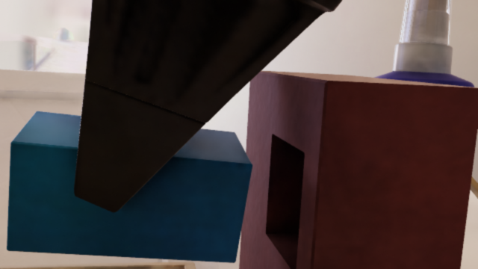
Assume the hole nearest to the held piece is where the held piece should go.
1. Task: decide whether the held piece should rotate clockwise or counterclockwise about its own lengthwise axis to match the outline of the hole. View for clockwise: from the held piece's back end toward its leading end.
Counterclockwise
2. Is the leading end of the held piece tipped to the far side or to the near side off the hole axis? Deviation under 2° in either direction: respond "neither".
neither
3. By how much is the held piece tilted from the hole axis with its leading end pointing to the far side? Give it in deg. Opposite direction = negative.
+1.0
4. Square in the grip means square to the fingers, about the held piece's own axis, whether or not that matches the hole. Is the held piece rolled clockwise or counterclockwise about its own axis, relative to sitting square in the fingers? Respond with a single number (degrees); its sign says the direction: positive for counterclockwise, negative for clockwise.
-2.7
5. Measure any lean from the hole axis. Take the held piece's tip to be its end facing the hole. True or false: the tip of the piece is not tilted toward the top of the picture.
True
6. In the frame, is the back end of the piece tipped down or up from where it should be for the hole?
up
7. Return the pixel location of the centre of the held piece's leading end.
(235, 193)
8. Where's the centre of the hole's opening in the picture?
(282, 198)
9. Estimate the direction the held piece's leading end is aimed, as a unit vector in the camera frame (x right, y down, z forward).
[0.97, 0.10, 0.20]
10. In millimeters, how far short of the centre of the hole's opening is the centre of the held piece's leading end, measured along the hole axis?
14.5 mm
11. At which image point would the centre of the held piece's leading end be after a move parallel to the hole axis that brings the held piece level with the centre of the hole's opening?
(283, 193)
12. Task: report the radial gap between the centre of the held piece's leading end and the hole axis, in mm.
1.7
